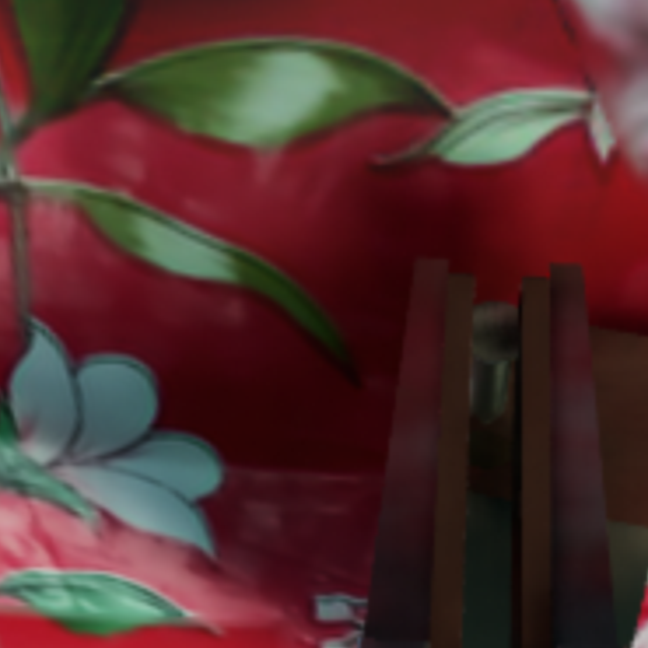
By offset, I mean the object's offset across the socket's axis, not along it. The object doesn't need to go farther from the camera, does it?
No, it doesn't.
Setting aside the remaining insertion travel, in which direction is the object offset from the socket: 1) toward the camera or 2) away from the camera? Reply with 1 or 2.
2
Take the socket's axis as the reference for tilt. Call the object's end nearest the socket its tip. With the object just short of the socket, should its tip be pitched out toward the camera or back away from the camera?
Out toward the camera
